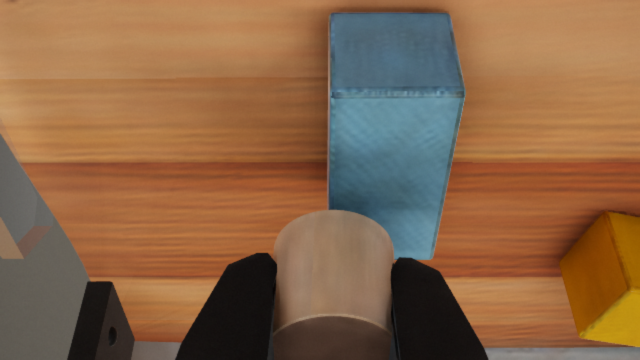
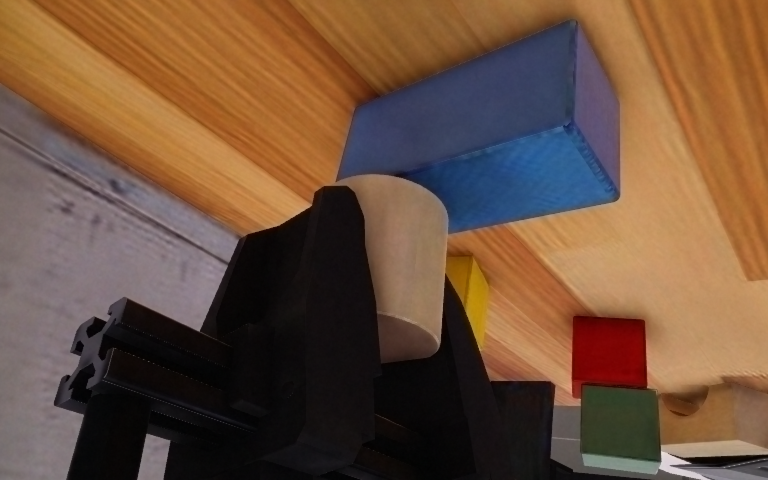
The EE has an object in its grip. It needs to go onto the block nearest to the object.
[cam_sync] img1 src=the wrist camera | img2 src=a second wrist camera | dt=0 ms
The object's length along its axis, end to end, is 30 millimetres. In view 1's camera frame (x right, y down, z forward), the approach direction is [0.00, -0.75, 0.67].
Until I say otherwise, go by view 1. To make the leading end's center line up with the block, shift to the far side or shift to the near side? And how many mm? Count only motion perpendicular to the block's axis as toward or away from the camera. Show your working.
View 1: leading end at (333, 250), block at (388, 189)
View 2: leading end at (382, 214), block at (465, 198)
Let g be the gap along the axis, d the offset away from view 1's camera, and s the offset to the right in view 1
s ≈ -13.8 mm
In view 1 it looks 13.7 mm out along the axis: 0.76 g + 0.65 d + 0.04 s = 13.7
In view 2 it looks -17.5 mm across the axis (right is positive): -0.78 d + 0.62 s = -17.5
Solving: g = 8.9 mm, d = 11.5 mm
=> 11.5 mm to the near side
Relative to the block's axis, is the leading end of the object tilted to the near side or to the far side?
far side
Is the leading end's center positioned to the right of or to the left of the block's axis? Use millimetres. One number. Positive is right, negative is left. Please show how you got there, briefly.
Leading end at (333, 250), block at (388, 189)
Gap along the axis ≈ 9.0 mm
Pushed straight on, it lands at (333, 221)
Its miss has a component of 56.6 px left
Scale that way ≈ 4.09 px/mm
Offset = 56.6 / 4.09 = 13.8 mm
=> -13.8
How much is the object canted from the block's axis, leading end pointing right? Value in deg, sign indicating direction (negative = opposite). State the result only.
1
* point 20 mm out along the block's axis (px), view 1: (394, 257)
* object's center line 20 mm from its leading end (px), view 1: (332, 317)
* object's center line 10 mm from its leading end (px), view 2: (377, 252)
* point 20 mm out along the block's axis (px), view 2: (455, 277)
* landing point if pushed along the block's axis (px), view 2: (389, 180)
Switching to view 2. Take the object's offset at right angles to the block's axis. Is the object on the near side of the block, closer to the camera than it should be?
Yes
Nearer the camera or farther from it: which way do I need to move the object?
Farther from it.
